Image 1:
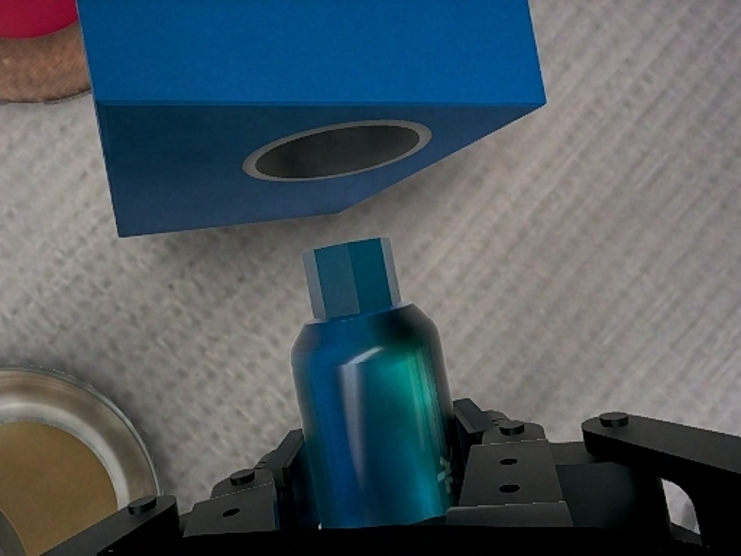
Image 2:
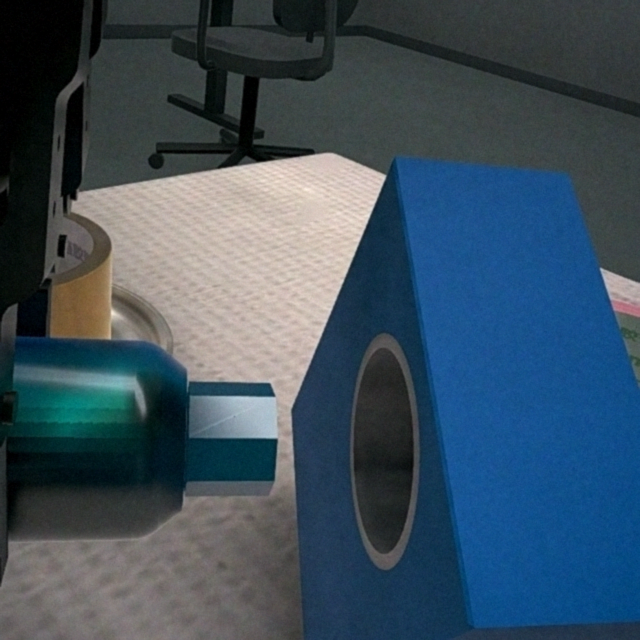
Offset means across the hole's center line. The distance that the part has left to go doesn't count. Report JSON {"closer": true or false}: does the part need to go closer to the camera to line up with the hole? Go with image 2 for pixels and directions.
{"closer": true}

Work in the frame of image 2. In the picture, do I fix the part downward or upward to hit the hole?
Fix it downward in the picture.

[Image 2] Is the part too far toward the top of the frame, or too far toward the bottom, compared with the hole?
Too far toward the top
